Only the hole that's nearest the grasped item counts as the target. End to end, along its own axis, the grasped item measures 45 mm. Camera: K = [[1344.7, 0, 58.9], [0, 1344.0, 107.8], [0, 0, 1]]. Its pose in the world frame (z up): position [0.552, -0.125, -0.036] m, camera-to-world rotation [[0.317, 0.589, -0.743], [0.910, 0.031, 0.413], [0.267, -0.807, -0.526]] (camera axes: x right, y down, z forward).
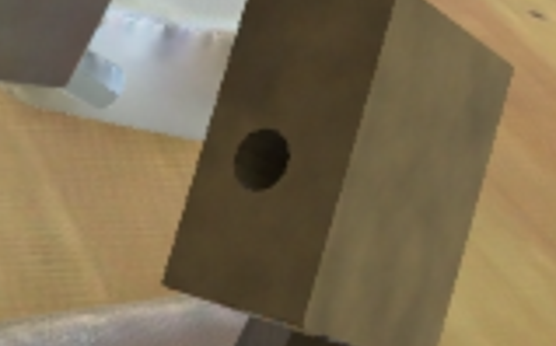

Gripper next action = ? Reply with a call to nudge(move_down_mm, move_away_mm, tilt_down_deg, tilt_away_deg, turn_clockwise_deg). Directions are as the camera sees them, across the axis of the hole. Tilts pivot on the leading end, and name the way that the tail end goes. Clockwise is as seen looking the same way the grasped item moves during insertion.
nudge(-0.2, 0.1, 2, -3, 0)

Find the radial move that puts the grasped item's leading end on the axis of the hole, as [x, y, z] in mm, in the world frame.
[-0.2, 0.1, 0.2]

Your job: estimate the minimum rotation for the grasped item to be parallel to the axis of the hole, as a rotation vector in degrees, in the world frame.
[1, 2, 3]

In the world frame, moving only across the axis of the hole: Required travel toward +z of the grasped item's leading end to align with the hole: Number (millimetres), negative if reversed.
0.2

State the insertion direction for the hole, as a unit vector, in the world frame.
[-0.14, 0.89, -0.43]

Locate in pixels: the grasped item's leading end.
[108, 87]

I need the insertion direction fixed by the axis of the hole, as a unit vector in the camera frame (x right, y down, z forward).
[0.65, 0.29, 0.70]

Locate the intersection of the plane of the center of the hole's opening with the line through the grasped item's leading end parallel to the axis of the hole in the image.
[260, 161]

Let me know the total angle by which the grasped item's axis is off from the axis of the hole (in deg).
4
